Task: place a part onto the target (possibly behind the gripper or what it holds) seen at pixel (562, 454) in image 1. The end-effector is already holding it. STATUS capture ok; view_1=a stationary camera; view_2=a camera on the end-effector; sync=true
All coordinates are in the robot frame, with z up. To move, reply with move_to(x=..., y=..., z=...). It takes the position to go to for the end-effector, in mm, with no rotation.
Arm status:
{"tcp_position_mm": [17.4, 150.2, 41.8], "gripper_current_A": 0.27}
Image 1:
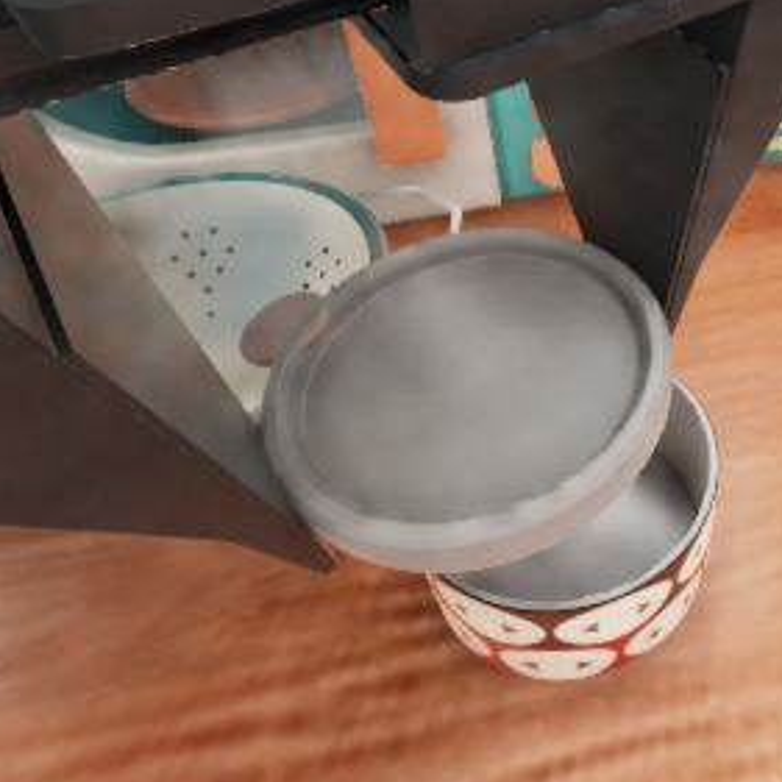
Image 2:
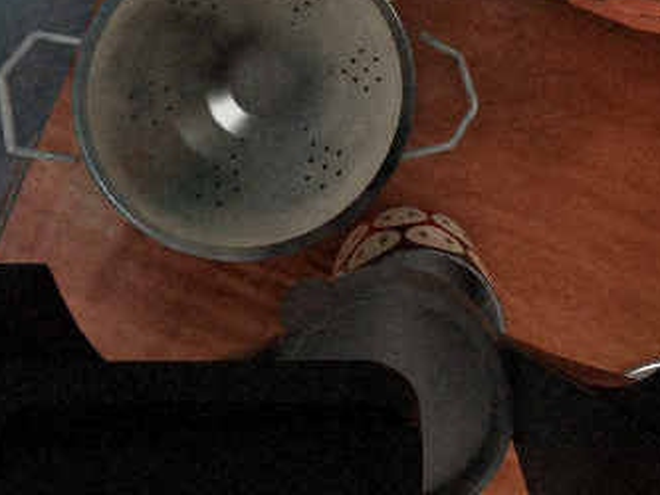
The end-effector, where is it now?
[17.4, 150.2, 41.8]
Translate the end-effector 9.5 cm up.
move_to(x=17.4, y=150.2, z=136.8)
